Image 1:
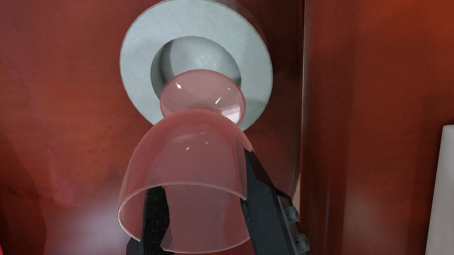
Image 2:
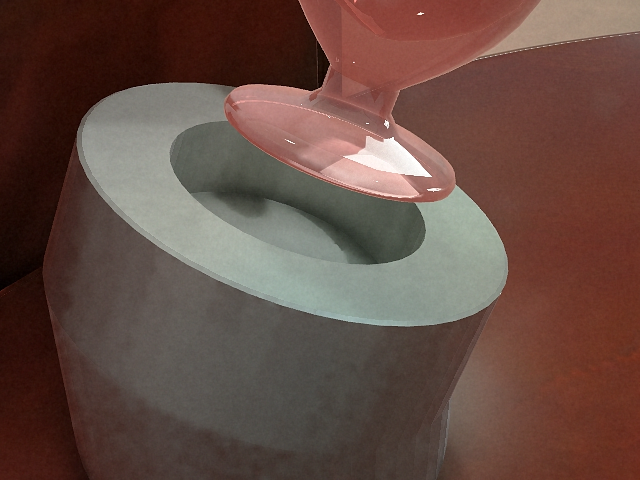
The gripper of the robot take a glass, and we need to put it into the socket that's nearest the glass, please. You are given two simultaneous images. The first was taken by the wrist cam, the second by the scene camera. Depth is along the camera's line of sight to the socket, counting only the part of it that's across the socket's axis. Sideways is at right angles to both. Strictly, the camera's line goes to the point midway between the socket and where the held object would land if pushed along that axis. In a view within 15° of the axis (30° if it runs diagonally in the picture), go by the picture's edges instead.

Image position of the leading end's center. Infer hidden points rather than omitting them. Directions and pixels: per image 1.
(203, 106)
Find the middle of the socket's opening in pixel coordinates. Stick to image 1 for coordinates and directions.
(195, 83)
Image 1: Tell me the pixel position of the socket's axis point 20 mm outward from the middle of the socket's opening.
(190, 96)
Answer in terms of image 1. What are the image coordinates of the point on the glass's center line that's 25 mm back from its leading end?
(200, 129)
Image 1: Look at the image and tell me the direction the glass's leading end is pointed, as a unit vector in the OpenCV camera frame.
[-0.01, -0.65, 0.76]
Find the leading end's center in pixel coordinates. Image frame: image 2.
(337, 150)
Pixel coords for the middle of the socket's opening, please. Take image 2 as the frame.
(300, 187)
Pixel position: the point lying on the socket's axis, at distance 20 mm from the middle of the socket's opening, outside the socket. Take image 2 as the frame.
(327, 113)
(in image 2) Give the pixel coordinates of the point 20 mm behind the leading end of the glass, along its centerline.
(365, 75)
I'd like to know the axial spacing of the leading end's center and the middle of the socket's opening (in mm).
6
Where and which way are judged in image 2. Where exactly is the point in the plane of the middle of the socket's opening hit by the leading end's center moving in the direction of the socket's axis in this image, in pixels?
(329, 170)
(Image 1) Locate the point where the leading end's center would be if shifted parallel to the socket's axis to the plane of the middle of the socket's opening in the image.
(204, 102)
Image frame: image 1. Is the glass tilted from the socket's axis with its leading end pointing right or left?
Left
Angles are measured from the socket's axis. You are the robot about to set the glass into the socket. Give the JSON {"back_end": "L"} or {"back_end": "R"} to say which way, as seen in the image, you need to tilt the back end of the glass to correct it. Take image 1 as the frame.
{"back_end": "L"}
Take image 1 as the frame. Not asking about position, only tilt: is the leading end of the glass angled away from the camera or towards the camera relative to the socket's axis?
Towards
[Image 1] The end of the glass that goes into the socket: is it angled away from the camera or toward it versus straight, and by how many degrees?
Toward the camera, 3.3°
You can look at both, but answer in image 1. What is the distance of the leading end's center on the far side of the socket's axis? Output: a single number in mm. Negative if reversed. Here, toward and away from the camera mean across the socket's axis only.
12
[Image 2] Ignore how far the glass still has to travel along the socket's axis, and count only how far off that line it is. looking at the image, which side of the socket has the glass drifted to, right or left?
right
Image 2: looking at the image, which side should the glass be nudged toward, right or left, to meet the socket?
left
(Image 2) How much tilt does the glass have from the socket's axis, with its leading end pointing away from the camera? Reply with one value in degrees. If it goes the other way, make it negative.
-7.0
